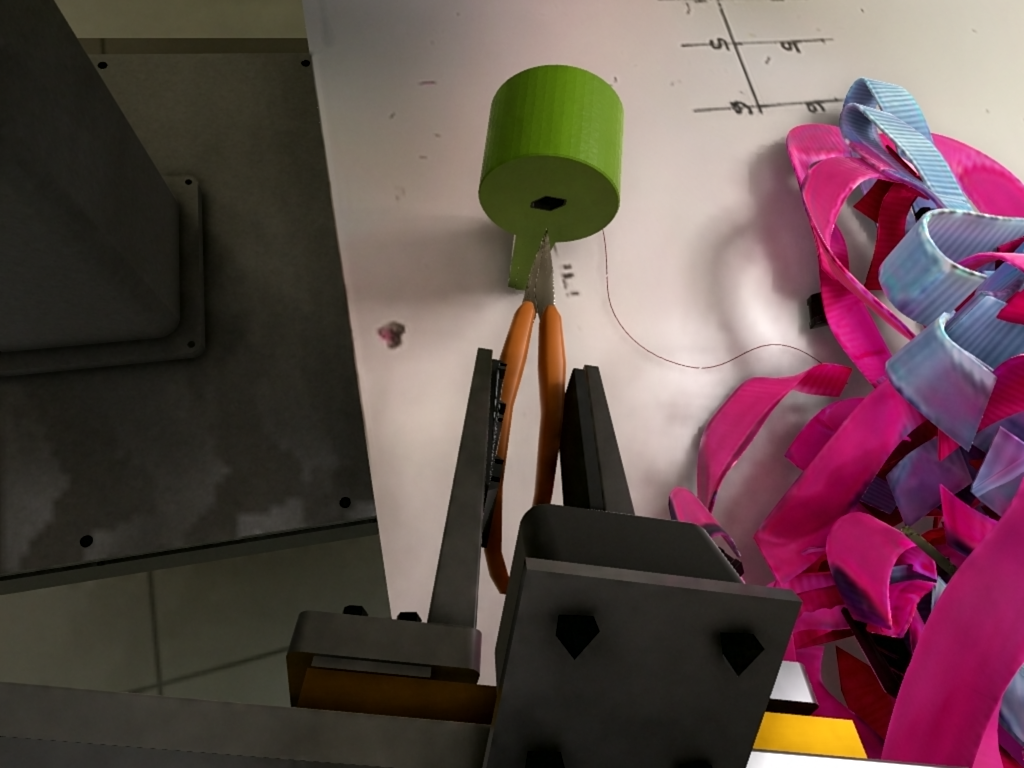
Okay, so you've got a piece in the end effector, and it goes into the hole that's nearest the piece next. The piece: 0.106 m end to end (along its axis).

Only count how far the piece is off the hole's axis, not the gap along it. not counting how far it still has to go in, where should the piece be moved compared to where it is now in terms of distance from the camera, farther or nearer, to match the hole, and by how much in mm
farther, 3.2 mm

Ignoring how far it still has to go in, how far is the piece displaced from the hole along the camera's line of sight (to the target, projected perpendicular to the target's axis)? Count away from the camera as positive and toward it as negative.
-3.2 mm

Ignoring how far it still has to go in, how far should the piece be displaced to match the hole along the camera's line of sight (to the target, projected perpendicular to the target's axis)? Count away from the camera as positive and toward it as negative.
+3.2 mm
